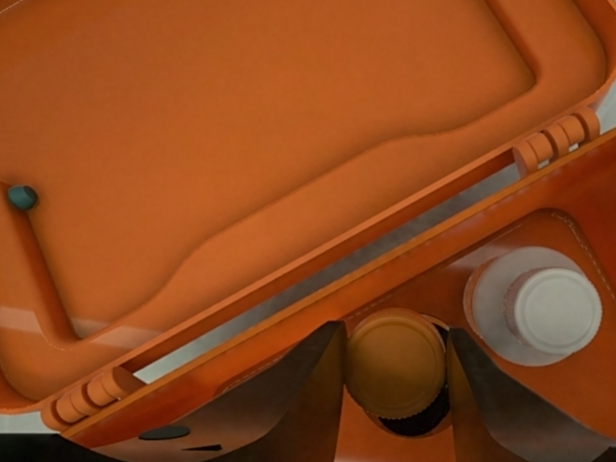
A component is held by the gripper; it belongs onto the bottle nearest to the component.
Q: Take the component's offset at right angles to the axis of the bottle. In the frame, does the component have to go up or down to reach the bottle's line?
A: It has to go down in the frame.
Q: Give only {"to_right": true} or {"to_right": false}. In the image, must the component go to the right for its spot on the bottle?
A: {"to_right": true}
